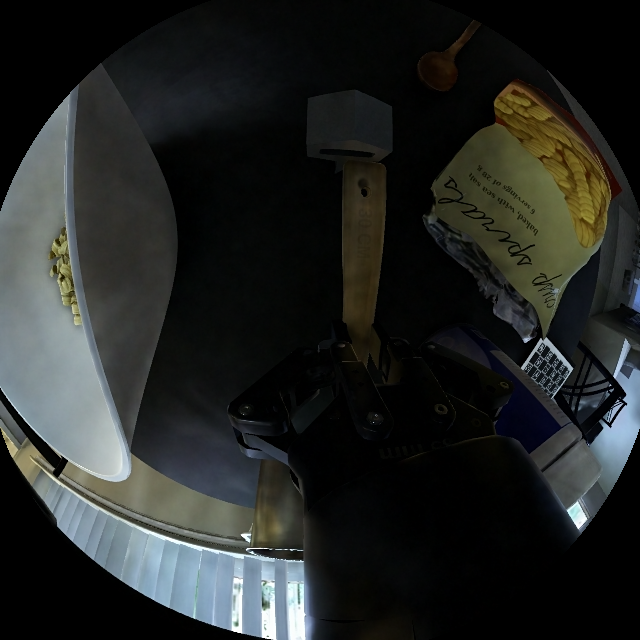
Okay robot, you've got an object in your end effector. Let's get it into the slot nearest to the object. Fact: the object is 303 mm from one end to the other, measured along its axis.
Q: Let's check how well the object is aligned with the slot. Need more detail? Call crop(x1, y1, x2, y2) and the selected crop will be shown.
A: crop(240, 130, 470, 360)
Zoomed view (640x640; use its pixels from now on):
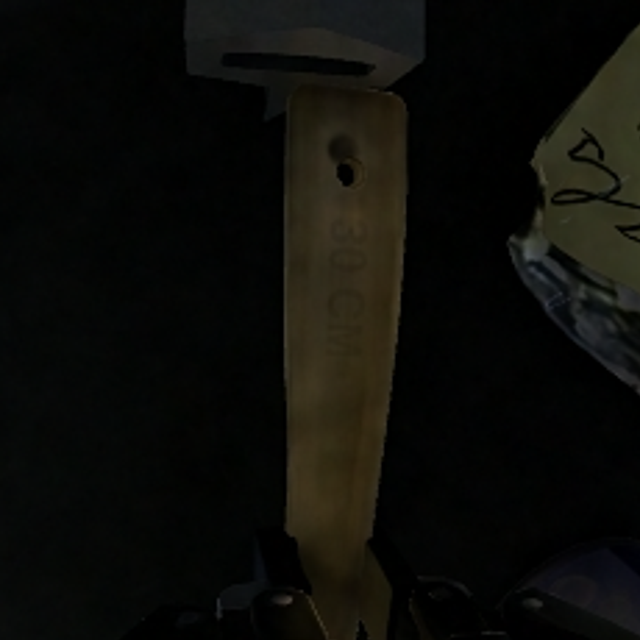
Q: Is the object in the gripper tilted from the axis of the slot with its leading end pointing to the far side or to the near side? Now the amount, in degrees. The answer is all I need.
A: 1° to the near side
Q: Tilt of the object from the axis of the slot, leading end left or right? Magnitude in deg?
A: 1° left
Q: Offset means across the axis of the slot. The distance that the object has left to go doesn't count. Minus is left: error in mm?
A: 10 mm
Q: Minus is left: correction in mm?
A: -10 mm
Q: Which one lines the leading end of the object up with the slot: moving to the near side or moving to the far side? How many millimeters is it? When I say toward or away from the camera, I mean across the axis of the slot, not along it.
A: 16 mm to the near side
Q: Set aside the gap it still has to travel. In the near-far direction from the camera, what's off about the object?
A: It's too far from the camera.
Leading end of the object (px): (346, 89)
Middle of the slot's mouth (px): (297, 64)
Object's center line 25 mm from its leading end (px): (344, 199)
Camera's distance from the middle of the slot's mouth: 13.4 cm
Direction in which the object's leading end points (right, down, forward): [0.01, -0.90, -0.44]
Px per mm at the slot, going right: 5.3
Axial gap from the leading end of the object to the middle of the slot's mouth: 1 mm
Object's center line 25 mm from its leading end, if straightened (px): (342, 198)
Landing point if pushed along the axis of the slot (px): (346, 85)
